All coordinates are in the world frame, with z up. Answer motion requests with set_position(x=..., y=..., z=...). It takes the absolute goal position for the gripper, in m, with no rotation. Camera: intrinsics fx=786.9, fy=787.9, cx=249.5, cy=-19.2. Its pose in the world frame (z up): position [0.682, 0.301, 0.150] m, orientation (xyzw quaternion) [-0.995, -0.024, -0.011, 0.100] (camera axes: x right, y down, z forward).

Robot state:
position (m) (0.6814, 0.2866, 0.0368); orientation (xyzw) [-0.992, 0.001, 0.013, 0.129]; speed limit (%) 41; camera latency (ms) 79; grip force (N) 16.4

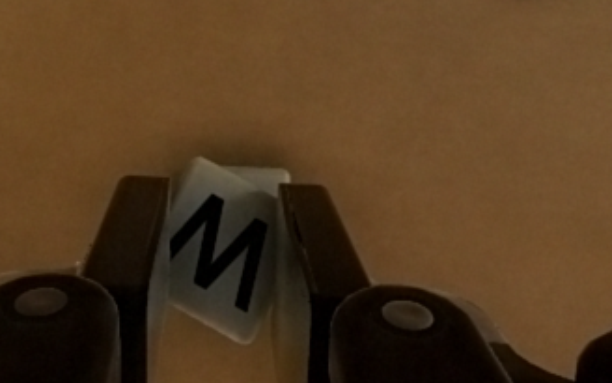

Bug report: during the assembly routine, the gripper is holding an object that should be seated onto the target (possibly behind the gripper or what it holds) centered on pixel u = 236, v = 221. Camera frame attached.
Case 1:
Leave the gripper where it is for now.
set_position(x=0.6814, y=0.2866, z=0.0368)

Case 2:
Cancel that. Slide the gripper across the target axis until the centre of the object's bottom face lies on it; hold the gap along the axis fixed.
set_position(x=0.6839, y=0.2871, z=0.0368)

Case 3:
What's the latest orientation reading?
[-0.992, 0.001, 0.013, 0.129]
